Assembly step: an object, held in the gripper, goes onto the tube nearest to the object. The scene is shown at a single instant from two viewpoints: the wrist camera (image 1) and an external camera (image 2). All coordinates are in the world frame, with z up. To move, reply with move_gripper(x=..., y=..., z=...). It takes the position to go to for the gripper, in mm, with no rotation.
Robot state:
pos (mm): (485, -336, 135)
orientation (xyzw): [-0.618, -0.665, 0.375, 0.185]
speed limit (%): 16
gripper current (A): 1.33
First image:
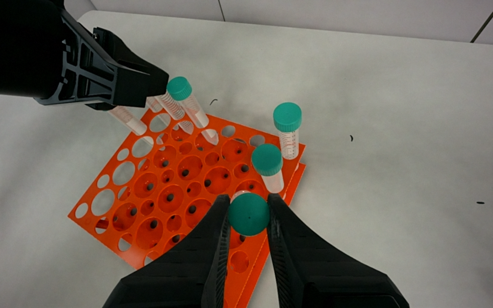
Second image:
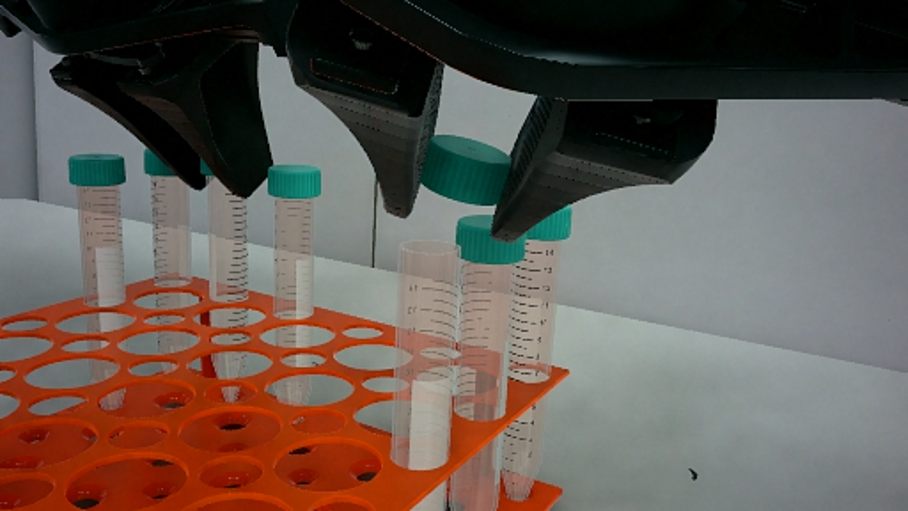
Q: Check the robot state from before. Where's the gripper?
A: (485, -336, 135)
